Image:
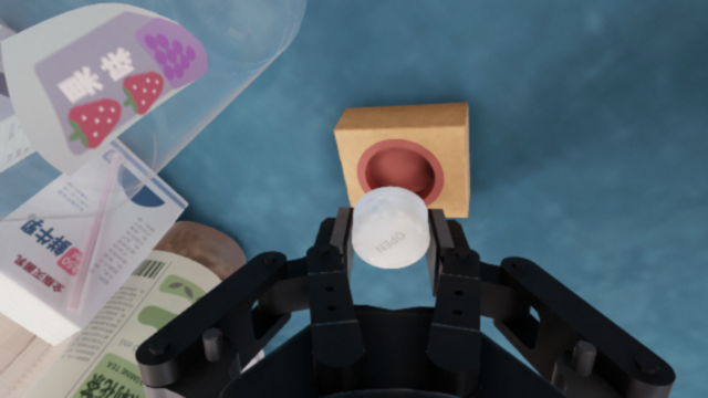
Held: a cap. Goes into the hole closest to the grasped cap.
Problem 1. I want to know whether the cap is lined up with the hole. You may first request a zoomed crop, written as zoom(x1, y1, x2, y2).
zoom(320, 120, 480, 280)
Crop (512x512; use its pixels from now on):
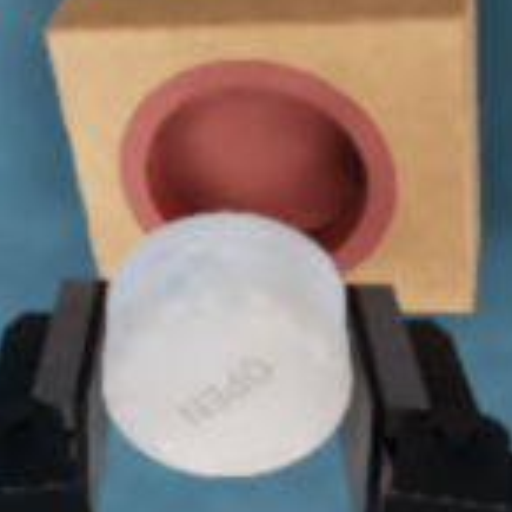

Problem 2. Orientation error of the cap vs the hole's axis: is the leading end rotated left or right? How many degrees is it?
Left, 11 degrees

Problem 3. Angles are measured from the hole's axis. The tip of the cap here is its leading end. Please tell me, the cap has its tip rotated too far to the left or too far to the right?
Too far to the left.

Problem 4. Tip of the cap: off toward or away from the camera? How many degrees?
Away, 4°

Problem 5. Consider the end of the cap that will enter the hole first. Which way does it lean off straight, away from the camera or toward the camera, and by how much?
Away from the camera, 4°

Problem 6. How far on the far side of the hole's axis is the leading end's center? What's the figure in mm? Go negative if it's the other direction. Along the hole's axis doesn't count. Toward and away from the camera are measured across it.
2

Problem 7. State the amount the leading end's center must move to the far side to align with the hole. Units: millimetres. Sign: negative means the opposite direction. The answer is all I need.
-2

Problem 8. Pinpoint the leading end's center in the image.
(225, 309)

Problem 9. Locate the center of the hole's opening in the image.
(254, 182)

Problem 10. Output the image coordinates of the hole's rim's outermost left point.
(146, 151)

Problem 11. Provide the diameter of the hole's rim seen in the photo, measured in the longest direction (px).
226 px

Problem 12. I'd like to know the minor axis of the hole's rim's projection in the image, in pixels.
182 px

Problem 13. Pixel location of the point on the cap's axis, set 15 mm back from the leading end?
(226, 382)

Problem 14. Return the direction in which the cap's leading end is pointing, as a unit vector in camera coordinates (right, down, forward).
[0.06, -0.60, 0.80]

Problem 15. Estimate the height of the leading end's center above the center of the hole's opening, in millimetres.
27 mm

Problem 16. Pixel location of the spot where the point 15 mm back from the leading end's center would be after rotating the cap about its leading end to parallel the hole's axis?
(204, 383)

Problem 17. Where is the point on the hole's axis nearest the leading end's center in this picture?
(221, 294)

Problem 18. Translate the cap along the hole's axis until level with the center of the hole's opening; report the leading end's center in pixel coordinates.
(257, 197)
